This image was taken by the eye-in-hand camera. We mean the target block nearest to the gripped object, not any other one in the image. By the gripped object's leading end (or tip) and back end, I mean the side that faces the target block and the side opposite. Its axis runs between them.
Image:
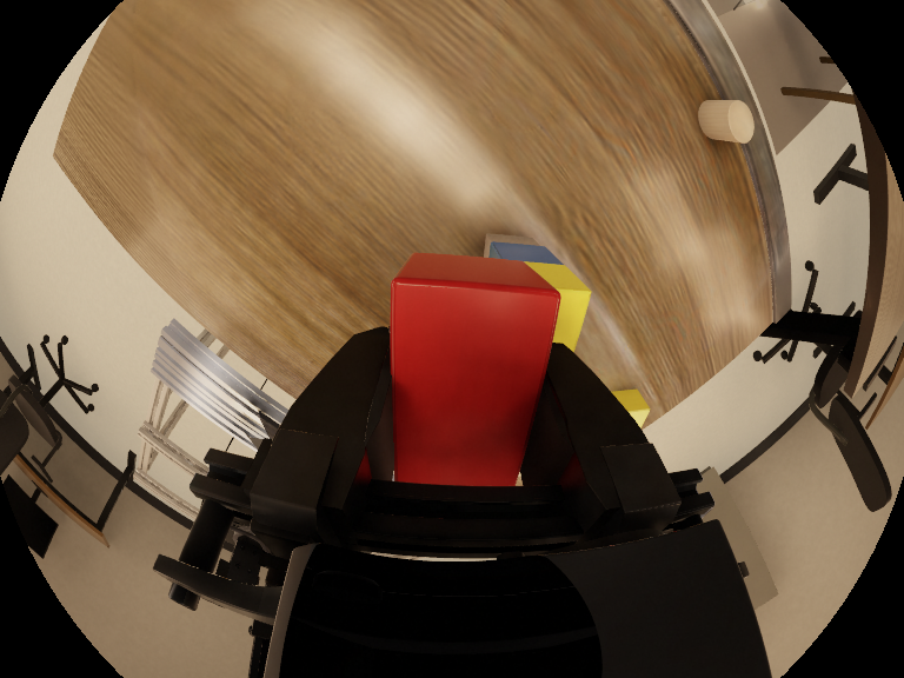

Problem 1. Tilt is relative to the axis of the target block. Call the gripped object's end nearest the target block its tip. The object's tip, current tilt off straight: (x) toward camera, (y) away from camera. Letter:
y
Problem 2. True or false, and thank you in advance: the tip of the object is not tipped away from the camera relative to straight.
False
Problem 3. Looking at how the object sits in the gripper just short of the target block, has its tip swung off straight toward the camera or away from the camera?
Its tip has swung 9° away from the camera.
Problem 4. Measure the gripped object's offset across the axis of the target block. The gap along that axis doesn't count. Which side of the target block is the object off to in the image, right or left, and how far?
Left, 26.3 mm
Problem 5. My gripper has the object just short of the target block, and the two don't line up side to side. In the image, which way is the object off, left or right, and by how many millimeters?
Left, 26.3 mm
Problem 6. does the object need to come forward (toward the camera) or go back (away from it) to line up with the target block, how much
back, 28.4 mm
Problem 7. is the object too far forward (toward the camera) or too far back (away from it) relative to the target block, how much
too far forward, 28.4 mm
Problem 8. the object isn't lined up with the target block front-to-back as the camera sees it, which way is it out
forward, toward the camera
